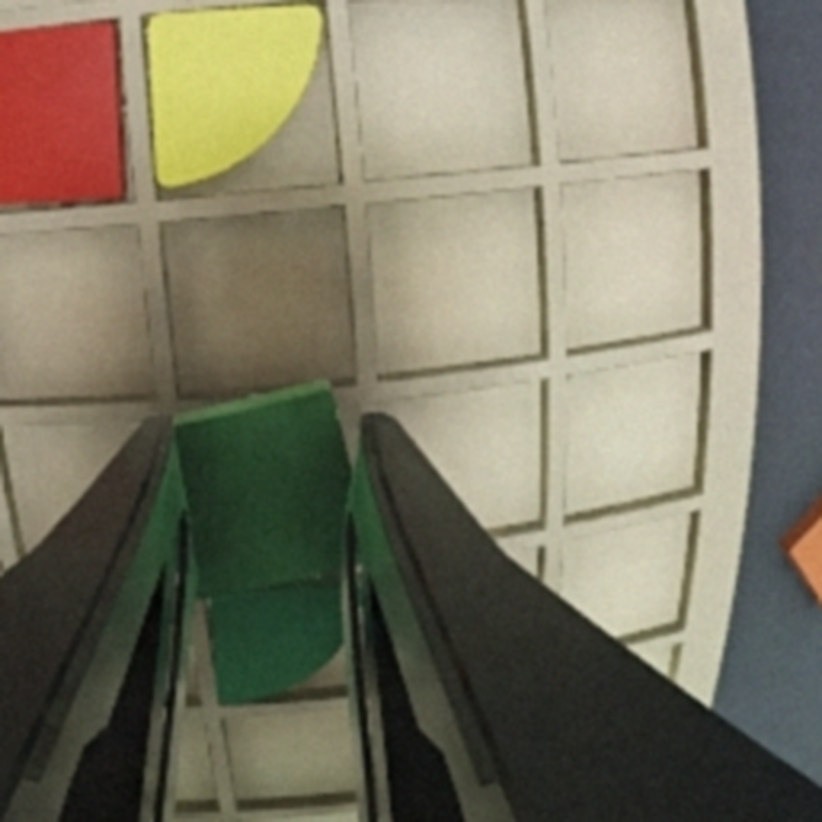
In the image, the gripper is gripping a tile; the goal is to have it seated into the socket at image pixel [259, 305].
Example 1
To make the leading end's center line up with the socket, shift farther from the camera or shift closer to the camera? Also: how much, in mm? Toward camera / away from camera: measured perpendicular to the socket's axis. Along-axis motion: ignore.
closer, 21 mm

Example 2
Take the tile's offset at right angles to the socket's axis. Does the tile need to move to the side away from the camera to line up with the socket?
No

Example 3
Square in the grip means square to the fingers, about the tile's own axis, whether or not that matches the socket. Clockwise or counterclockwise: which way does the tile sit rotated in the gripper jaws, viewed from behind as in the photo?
Counterclockwise

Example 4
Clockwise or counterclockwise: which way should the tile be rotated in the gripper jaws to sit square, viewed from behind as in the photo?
Clockwise

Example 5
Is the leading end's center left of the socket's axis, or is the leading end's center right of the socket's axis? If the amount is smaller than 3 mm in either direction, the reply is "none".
none

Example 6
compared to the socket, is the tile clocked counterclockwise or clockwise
counterclockwise

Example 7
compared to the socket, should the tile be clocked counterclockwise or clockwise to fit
clockwise
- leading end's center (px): (256, 487)
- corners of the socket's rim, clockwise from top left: (158, 222), (344, 205), (357, 384), (178, 399)
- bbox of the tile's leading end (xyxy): [136, 376, 371, 584]
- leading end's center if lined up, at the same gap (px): (259, 333)
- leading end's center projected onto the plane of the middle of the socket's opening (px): (256, 441)
